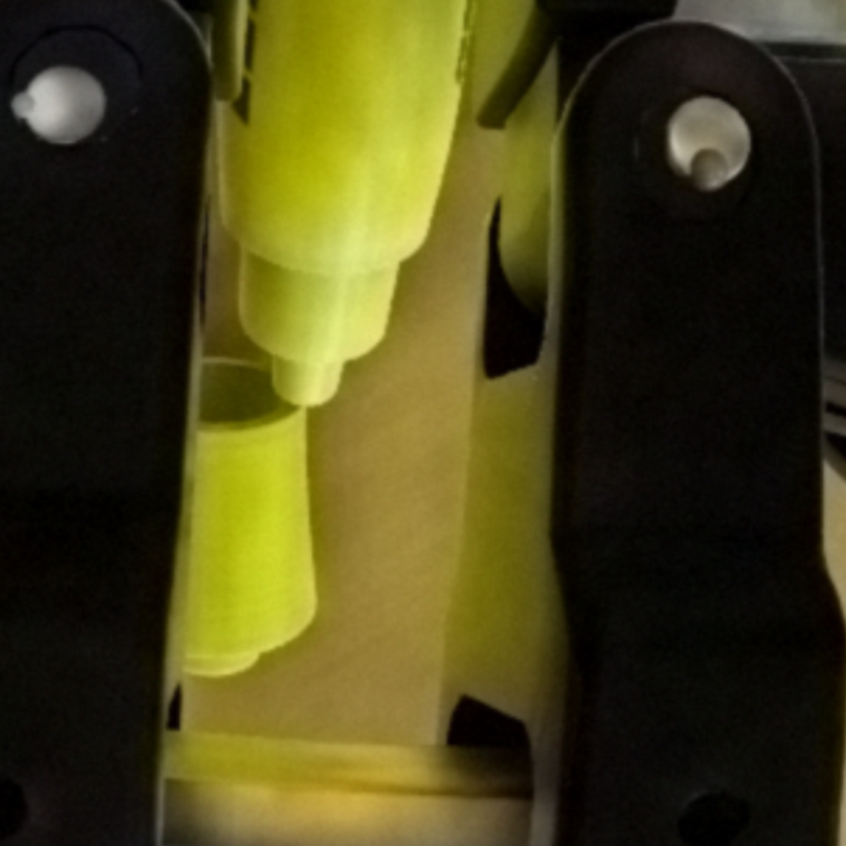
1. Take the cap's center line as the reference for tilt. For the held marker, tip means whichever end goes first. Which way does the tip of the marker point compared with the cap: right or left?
Left

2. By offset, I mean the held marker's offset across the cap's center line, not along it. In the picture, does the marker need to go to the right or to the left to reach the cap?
It needs to go to the left.

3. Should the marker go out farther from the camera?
Yes

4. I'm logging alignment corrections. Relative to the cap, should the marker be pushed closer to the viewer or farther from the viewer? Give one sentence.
It should be pushed farther from the viewer.

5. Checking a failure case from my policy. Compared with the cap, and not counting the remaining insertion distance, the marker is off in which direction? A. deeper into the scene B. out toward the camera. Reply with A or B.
B

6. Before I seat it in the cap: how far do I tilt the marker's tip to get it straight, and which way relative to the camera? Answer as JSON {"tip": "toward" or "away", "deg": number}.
{"tip": "toward", "deg": 15}

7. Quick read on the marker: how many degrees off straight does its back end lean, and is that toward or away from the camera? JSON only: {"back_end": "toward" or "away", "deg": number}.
{"back_end": "toward", "deg": 15}

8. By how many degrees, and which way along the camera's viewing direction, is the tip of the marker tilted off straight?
15° away from the camera
